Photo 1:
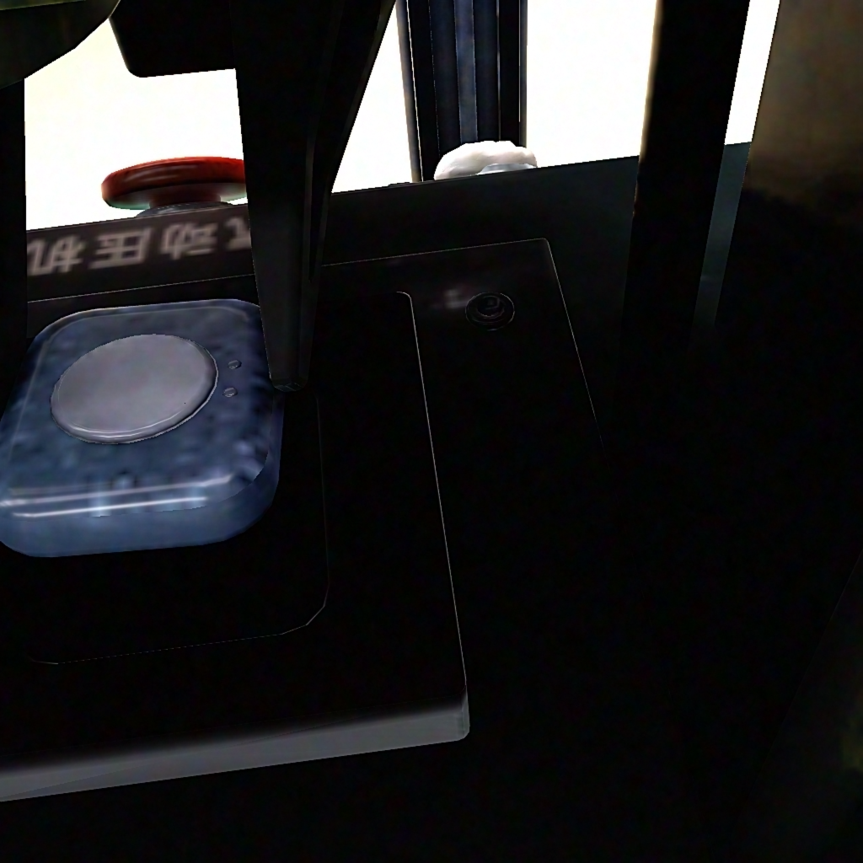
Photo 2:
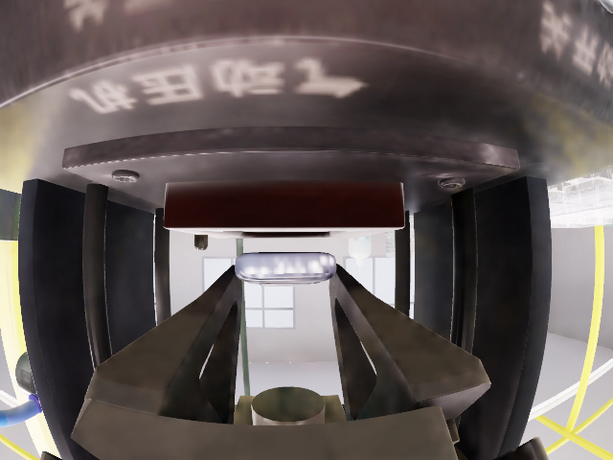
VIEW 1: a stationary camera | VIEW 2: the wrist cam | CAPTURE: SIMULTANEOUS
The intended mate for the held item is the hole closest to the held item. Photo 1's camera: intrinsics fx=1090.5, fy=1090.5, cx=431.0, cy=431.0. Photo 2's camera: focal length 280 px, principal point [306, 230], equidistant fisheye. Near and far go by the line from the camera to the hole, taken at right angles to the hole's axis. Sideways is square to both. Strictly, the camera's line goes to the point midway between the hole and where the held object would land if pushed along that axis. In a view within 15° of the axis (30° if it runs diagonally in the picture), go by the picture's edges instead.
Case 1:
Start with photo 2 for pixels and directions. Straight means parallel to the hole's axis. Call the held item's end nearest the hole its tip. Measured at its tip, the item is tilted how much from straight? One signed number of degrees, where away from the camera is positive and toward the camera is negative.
+9°
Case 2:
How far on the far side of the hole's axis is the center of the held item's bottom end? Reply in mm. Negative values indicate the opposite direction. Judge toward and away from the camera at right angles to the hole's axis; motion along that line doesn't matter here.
-2.3
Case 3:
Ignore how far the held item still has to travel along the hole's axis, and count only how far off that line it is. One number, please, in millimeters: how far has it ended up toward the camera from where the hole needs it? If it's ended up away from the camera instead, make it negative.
+2.3 mm
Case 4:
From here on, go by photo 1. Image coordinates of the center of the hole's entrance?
[171, 495]
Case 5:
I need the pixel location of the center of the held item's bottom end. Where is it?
[152, 440]
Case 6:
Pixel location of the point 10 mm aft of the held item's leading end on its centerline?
[134, 388]
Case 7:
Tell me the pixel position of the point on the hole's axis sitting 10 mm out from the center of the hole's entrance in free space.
[154, 454]
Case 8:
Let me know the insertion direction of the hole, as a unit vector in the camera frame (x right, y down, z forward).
[0.06, 0.62, 0.78]
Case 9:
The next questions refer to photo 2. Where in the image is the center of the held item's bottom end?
[284, 259]
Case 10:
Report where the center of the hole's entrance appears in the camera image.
[285, 235]
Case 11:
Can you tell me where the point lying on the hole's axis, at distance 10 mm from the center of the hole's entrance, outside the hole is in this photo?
[285, 257]
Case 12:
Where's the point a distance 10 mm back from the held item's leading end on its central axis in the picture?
[284, 282]
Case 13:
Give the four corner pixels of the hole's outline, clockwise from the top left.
[216, 230], [351, 230], [331, 237], [242, 237]
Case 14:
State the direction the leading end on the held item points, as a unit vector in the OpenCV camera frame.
[-0.02, -0.97, 0.22]
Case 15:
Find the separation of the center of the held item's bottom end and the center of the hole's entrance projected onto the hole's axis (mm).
10.5
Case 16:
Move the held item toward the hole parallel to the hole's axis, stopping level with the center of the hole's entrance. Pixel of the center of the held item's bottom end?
[284, 234]
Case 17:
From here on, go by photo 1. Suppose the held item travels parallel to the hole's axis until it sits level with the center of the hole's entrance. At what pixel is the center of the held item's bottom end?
[170, 482]
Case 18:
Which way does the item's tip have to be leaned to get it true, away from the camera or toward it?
Away
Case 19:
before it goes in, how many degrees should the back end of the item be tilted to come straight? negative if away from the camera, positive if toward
+8°
